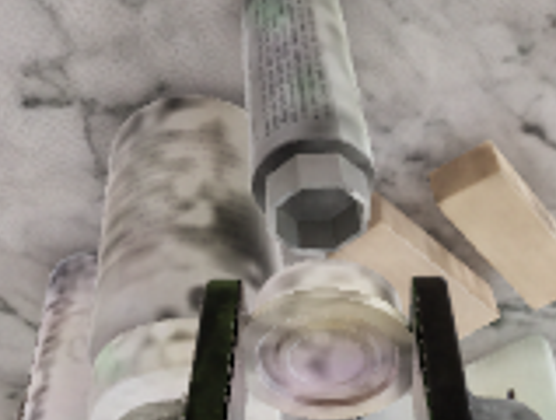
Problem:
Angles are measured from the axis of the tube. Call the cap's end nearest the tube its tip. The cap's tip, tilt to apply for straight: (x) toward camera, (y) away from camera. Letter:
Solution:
x

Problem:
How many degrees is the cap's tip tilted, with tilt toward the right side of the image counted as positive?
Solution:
7°
